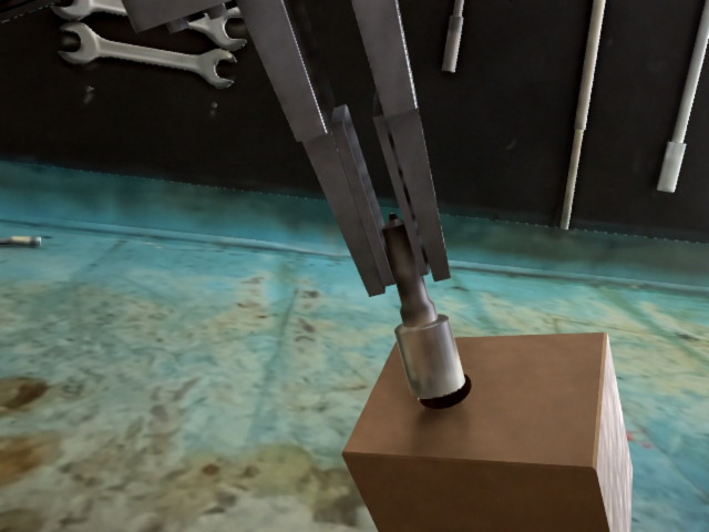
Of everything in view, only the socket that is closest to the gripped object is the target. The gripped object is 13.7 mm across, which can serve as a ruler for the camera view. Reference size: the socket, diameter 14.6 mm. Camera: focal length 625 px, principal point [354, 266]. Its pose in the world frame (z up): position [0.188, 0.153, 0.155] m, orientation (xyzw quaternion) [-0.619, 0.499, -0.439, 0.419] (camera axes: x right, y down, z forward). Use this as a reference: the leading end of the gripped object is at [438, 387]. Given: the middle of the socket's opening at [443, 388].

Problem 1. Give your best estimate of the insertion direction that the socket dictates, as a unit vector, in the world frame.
[0.26, -0.41, -0.87]

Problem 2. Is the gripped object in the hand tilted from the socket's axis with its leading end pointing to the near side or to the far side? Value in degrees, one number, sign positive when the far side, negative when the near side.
-20

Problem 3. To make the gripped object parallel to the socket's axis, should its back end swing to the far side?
no

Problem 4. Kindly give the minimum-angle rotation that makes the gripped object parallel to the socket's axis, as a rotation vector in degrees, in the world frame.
[-2, -19, 8]

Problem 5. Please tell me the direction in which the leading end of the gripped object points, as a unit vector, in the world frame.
[-0.10, -0.39, -0.91]

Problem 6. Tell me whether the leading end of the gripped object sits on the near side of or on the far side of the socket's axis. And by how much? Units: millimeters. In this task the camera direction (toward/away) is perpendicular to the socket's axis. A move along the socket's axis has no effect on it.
6 mm to the near side

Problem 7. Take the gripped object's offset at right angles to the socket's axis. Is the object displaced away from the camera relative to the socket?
No
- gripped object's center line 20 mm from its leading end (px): [418, 311]
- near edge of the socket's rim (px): [450, 407]
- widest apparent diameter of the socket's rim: 56 px
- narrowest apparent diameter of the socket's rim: 36 px
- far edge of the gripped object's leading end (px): [434, 379]
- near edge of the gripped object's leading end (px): [442, 397]
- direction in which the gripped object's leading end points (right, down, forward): [0.26, 0.96, 0.12]
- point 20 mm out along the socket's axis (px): [422, 328]
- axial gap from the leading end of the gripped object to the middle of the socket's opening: 6 mm
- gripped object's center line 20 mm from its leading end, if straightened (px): [415, 324]
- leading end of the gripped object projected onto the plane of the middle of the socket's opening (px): [444, 405]
